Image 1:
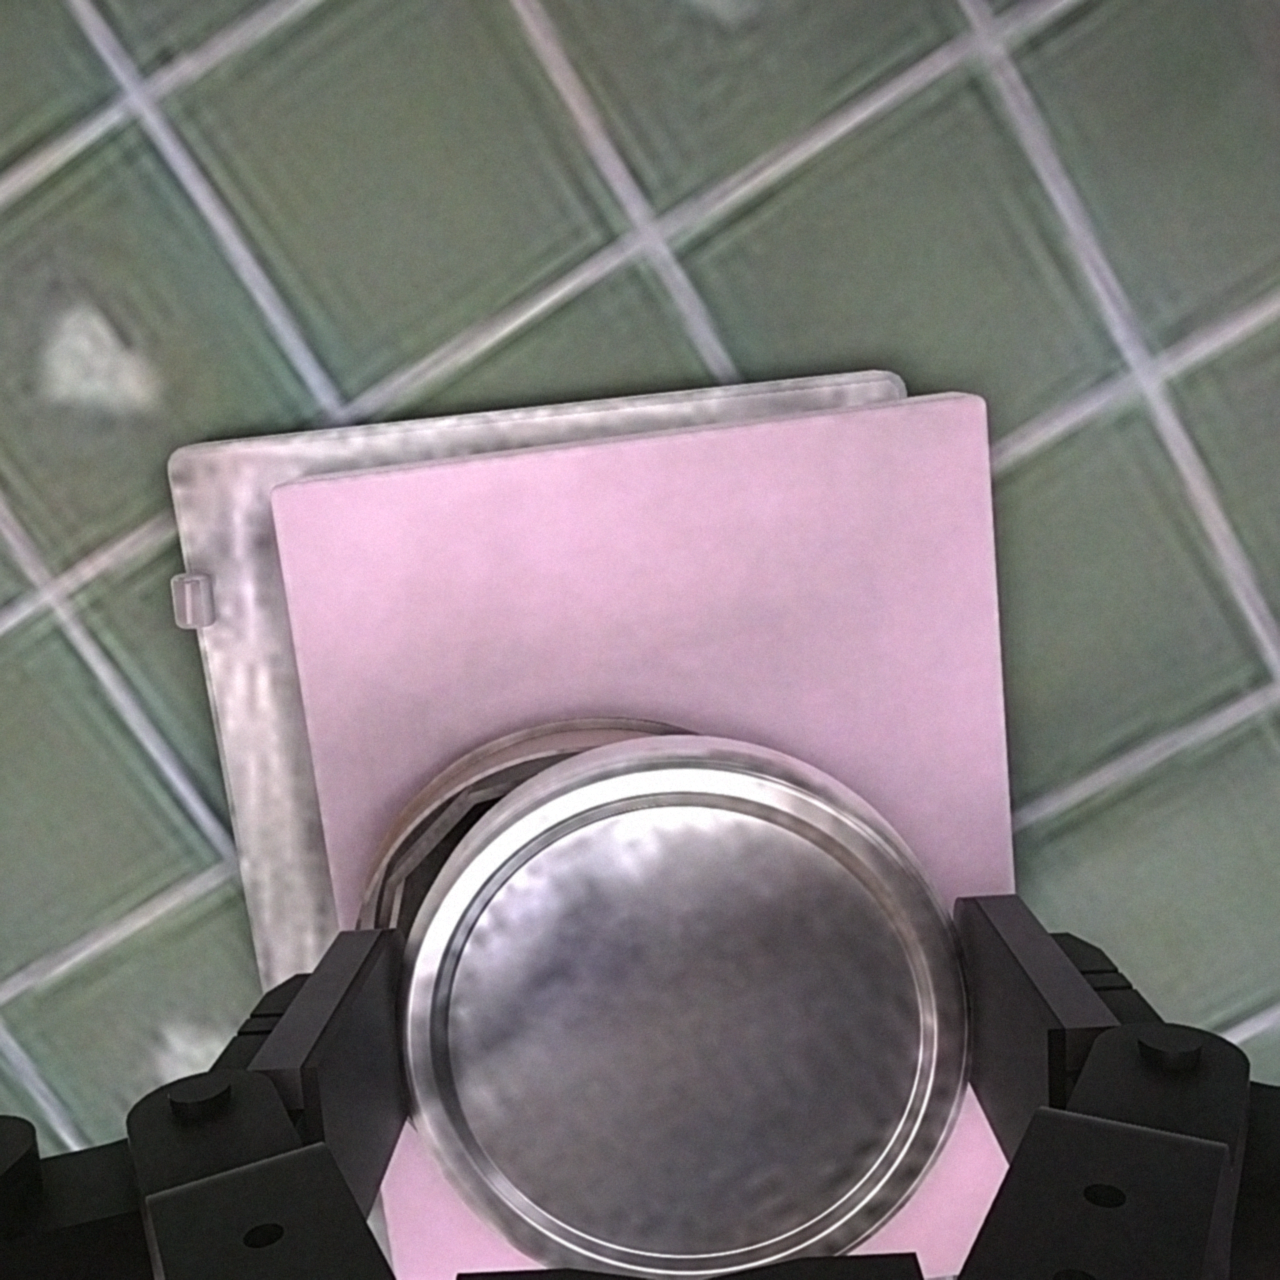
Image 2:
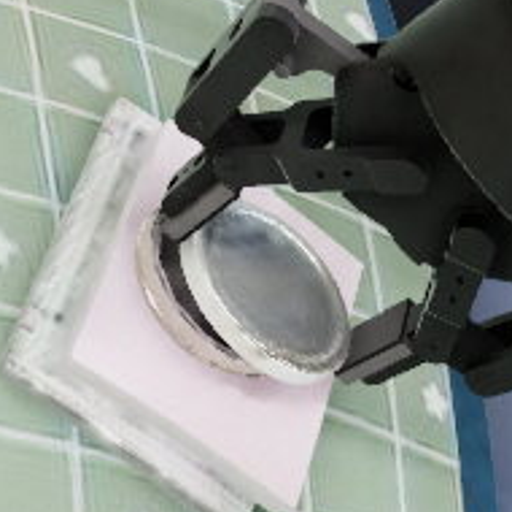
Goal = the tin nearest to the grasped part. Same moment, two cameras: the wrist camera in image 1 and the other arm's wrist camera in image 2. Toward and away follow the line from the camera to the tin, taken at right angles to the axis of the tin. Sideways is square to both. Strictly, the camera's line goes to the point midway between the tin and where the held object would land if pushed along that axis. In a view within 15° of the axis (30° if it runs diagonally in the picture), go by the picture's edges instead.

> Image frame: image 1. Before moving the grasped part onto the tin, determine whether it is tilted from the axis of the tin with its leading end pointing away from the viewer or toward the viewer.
Away
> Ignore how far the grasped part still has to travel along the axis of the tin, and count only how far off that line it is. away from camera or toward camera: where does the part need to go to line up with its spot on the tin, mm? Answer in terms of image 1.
away from camera, 1 mm
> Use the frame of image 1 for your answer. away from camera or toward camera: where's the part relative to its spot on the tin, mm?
toward camera, 1 mm
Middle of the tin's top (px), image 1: [604, 989]
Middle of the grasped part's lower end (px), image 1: [682, 1005]
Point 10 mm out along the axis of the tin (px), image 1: [599, 1033]
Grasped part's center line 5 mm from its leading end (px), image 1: [682, 1023]
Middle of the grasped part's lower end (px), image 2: [261, 294]
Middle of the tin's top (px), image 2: [231, 279]
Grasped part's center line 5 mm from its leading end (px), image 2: [269, 288]
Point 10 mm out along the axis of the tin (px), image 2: [247, 269]
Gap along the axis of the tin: 4 mm
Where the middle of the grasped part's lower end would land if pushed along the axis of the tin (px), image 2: [254, 298]
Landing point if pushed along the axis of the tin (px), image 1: [682, 987]
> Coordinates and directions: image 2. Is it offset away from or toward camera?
Away
